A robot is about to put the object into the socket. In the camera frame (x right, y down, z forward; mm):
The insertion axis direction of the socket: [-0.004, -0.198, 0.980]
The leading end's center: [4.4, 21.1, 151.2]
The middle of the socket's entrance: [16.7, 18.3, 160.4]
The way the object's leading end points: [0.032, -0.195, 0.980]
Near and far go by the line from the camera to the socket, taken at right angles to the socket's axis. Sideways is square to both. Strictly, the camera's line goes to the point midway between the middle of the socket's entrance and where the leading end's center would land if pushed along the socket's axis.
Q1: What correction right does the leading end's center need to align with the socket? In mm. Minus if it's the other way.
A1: 12.3
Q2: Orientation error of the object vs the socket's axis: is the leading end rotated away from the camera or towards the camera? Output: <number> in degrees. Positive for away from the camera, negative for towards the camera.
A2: 1
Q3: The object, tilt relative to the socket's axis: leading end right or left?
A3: right
